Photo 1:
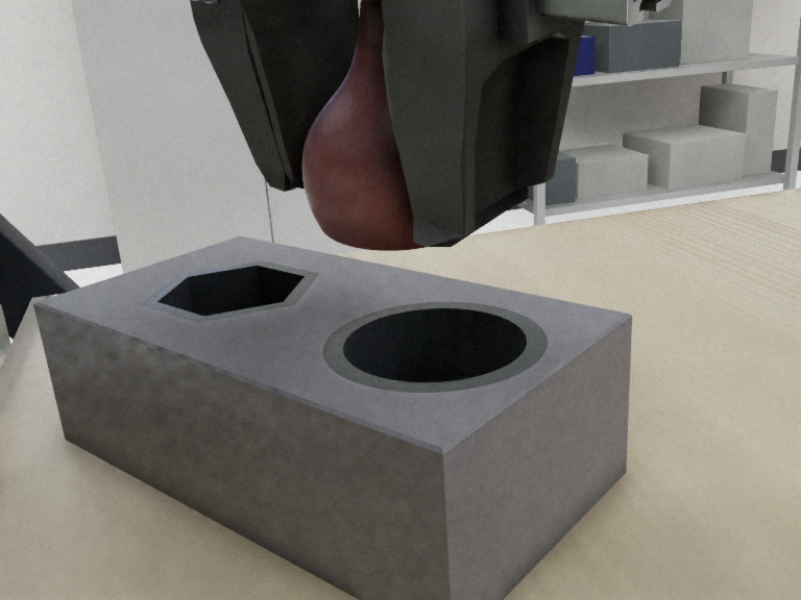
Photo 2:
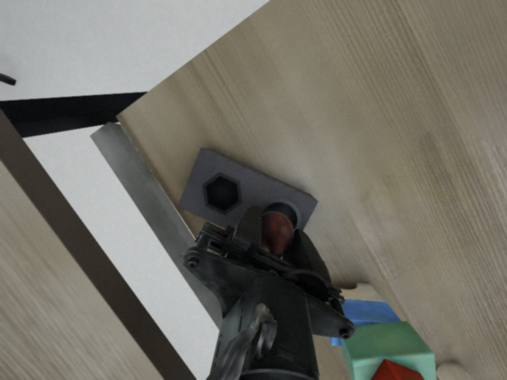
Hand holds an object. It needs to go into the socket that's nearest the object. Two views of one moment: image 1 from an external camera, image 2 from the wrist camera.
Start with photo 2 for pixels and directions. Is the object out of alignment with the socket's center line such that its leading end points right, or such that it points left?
left
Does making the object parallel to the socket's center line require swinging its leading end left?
no
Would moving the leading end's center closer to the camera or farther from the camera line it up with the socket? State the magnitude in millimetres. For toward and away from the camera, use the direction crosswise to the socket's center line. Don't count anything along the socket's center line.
2.4 mm farther
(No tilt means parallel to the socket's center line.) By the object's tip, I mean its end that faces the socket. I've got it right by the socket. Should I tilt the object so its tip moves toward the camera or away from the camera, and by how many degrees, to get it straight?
Tip away from the camera, 8.2°
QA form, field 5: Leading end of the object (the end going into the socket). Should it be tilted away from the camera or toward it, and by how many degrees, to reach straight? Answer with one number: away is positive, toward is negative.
8.2°
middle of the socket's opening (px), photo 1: [434, 341]
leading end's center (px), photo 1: [395, 218]
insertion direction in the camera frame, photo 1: [0.06, 0.94, 0.35]
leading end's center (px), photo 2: [272, 226]
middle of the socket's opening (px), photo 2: [278, 220]
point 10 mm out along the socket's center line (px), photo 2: [279, 223]
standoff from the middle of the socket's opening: 23.6 mm
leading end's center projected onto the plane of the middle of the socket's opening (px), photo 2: [271, 218]
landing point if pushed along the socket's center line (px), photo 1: [403, 336]
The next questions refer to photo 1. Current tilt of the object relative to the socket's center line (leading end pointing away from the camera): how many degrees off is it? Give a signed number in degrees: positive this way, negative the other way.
8.6
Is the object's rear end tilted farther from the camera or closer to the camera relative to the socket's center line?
closer
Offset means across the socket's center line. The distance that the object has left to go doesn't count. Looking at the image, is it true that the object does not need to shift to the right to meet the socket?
No
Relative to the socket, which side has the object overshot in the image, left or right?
Left
